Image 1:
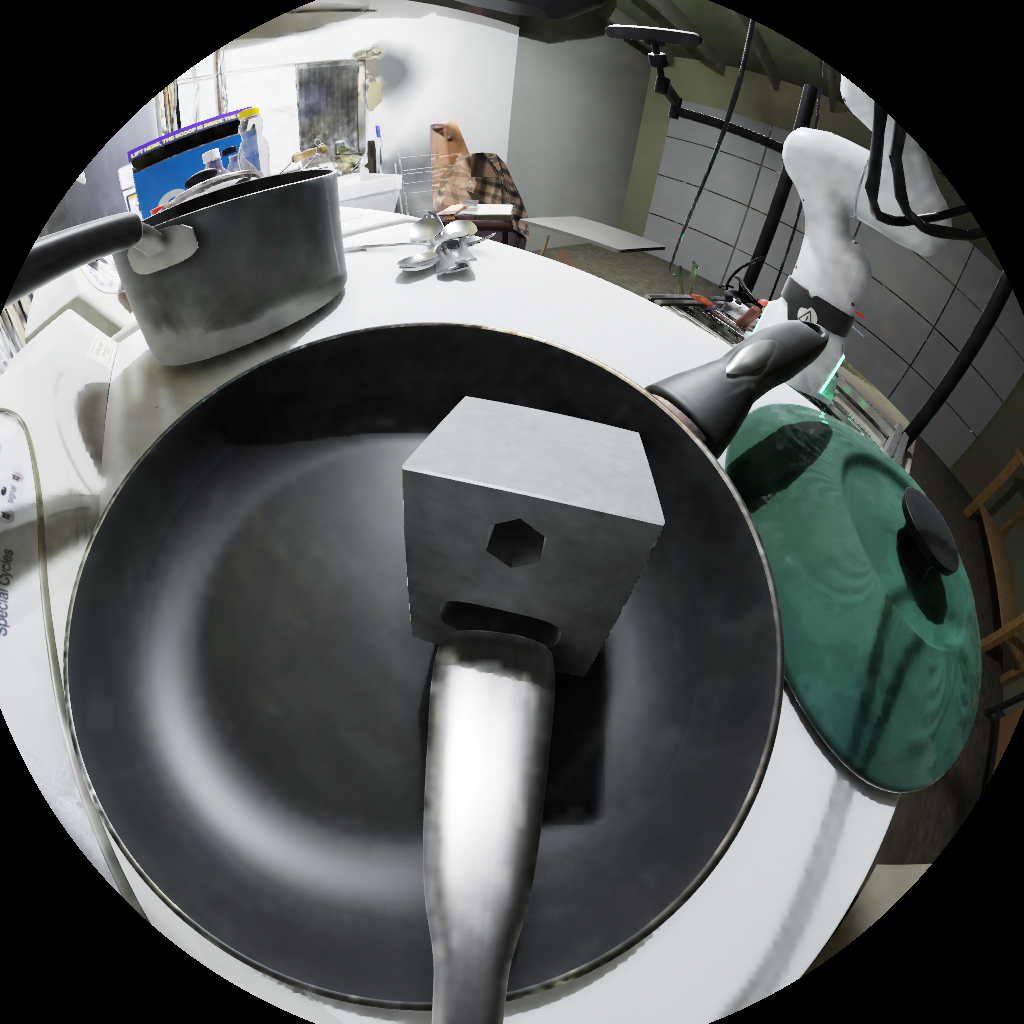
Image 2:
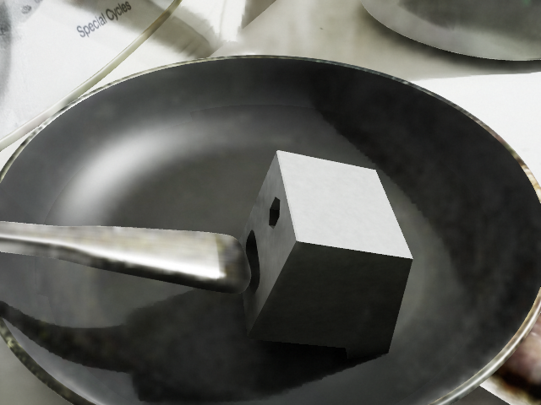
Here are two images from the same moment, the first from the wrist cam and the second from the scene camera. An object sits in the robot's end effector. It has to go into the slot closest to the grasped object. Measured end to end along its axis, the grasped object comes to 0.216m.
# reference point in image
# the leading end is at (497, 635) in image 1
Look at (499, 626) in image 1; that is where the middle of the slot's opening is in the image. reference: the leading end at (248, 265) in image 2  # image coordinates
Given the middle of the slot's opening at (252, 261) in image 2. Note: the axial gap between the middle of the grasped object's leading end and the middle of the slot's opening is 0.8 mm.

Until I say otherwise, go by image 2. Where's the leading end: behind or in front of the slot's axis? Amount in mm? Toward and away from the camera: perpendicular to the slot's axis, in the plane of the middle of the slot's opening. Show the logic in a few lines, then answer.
Image 2: leading end at (248, 265), slot at (252, 261)
Image 1: leading end at (497, 635), slot at (499, 626)
Let g be the gap along the axis, d the offset away from image 2's camera, and s the offset downward in image 2
s ≈ 1.7 mm
In image 2 it looks 1.2 mm out along the axis: 0.96 g + 0.29 d = 1.2
In image 1 it looks 0.1 mm across the axis (right is positive): -0.67 d + 0.74 s = 0.1
Solving: g = 0.7 mm, d = 1.7 mm
=> Behind, 1.7 mm

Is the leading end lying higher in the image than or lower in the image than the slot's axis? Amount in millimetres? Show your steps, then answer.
Leading end at (248, 265), slot at (252, 261)
Gap along the axis ≈ 0.8 mm
Pushed straight in, it lands at (250, 265)
Its miss has a component of 5.1 px toward the bottom of the picture
Scale that way ≈ 3.0 px/mm
Offset = 5.1 / 3.0 = 1.7 mm
=> Lower, 1.7 mm

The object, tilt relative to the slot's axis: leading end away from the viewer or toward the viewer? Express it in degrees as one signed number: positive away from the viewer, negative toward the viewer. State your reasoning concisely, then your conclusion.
If it were straight, the object would be seen about 73° from end-on
It's seen about 64° from end-on
Its tail end leans 73 - 64 = 9° toward the viewer, so its leading end points away from the viewer
=> +9
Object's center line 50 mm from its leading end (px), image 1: (476, 893)
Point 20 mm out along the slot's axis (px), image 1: (476, 713)
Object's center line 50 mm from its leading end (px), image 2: (96, 248)
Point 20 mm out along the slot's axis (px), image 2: (193, 253)
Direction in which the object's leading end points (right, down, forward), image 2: [0.88, 0.15, 0.46]
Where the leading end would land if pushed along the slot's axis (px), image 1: (498, 633)

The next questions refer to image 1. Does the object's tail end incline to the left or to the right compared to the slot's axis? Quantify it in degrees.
Right, 7 degrees

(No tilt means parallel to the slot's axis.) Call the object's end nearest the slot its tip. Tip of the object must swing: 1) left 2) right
2
